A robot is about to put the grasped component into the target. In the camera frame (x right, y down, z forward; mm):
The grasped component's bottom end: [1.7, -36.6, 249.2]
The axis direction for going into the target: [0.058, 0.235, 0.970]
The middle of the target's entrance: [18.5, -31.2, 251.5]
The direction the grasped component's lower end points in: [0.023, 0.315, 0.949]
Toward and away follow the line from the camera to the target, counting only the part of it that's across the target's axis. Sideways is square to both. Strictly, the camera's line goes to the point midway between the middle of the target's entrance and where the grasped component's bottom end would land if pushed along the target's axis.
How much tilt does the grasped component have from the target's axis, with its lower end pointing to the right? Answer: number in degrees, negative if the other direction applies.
-2
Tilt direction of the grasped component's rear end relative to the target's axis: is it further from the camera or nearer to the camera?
further
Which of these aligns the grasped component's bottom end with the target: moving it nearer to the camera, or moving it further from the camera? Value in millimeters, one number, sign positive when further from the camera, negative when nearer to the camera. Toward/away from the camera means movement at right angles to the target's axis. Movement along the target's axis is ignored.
-5.3
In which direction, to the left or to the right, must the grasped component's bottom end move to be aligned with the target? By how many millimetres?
16.4 mm right
